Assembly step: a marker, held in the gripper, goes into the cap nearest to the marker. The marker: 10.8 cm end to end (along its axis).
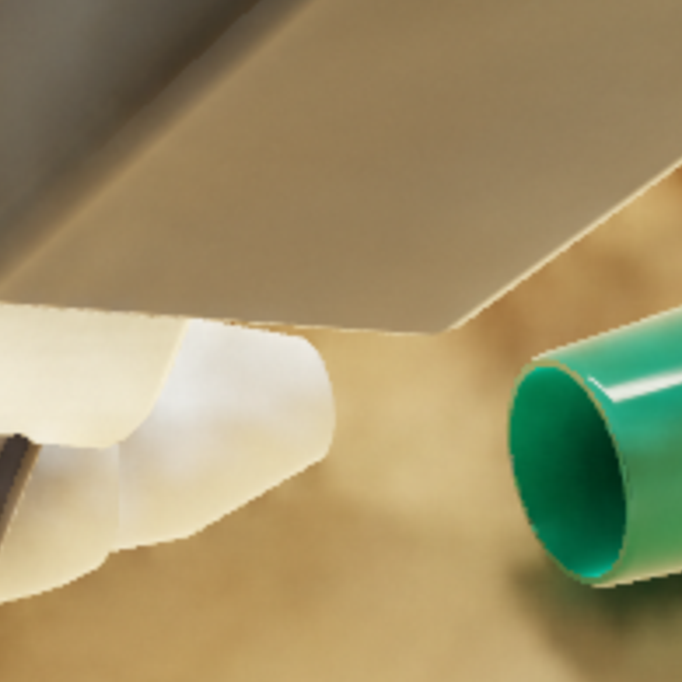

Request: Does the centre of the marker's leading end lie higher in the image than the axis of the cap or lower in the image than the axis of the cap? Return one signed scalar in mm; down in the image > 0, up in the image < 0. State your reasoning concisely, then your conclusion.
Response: Leading end at [305, 398], cap at [566, 471]
Gap along the axis ≈ 18.1 mm
Pushed straight in, it lands at [544, 339]
Its miss has a component of 133.7 px up in the image
Scale that way ≈ 14.9 px/mm
Offset = 133.7 / 14.9 = 9.0 mm
Final answer: -9.0

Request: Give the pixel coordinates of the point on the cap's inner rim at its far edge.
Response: [517, 482]

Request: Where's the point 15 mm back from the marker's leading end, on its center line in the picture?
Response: [90, 436]

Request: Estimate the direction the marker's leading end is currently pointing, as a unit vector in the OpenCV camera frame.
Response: [0.88, -0.13, 0.46]

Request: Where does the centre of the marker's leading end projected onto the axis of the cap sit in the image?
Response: [330, 536]
